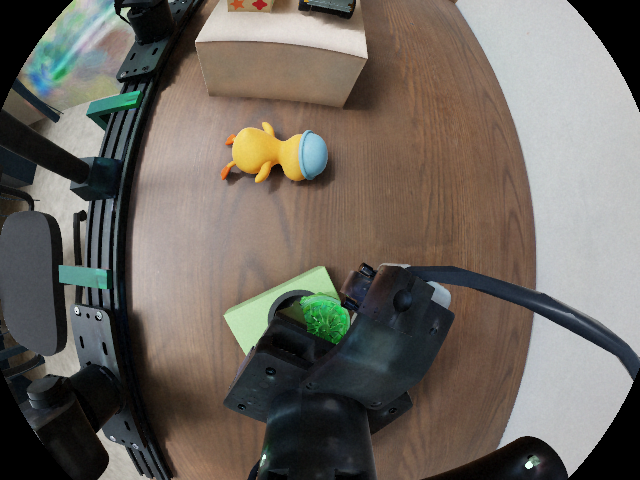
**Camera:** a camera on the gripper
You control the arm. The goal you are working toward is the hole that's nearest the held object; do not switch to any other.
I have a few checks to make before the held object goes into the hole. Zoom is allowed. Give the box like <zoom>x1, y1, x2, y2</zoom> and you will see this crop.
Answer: <zoom>240, 230, 400, 390</zoom>
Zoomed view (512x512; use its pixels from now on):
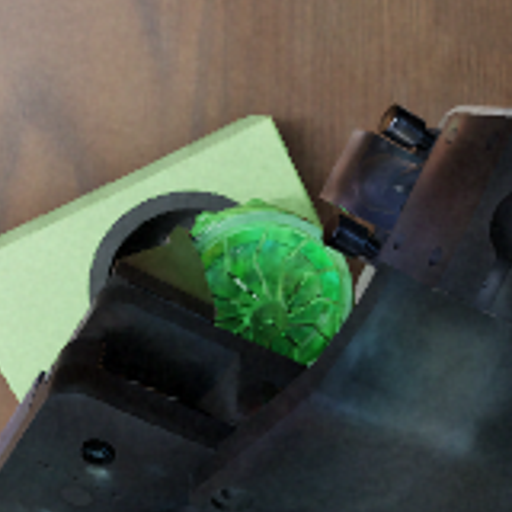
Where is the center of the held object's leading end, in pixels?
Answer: (249, 278)
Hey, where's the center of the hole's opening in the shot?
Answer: (189, 289)
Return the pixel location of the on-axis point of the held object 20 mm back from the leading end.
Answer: (260, 301)
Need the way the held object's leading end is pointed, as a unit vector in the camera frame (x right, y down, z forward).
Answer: [-0.16, 0.00, 0.99]
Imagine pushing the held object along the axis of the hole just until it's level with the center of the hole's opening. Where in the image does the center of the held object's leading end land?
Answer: (237, 265)
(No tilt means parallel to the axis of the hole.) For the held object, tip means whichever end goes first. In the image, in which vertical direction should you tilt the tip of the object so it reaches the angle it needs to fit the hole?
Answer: Down
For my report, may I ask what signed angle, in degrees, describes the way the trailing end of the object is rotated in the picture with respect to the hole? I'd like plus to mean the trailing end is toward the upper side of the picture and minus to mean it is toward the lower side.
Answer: -5°
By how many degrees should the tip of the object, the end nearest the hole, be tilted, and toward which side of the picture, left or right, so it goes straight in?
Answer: 3° to the left
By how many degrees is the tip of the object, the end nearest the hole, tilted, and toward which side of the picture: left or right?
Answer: 3° to the right
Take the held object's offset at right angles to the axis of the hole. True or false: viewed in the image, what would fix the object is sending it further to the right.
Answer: False
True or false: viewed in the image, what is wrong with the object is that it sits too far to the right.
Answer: True
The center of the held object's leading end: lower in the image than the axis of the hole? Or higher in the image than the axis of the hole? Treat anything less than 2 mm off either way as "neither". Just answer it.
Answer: Higher
